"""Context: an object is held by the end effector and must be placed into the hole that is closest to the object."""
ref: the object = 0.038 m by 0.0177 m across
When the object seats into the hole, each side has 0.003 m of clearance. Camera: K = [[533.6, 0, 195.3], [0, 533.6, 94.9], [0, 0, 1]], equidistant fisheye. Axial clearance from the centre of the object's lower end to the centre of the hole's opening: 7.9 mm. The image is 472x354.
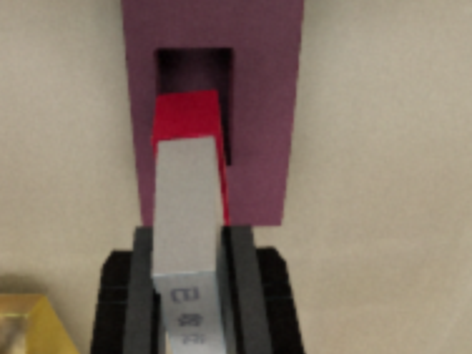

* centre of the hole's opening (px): [195, 111]
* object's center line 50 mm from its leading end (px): [193, 270]
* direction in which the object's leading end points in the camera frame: [0.00, -0.51, 0.86]
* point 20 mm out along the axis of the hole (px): [195, 150]
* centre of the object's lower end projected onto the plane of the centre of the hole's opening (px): [193, 130]
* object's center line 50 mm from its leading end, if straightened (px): [195, 270]

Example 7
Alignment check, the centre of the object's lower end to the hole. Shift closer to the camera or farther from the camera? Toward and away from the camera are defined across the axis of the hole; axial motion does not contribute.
closer

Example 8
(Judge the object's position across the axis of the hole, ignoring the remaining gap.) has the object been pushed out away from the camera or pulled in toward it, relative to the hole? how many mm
pushed out away from the camera, 7.1 mm

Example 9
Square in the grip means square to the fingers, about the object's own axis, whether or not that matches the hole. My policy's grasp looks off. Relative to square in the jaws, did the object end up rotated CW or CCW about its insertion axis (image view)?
CCW

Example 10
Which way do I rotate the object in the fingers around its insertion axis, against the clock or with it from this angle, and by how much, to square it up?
With the clock, 6°

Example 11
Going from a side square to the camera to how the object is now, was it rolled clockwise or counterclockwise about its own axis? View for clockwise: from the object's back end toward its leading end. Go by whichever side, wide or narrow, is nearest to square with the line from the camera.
counterclockwise
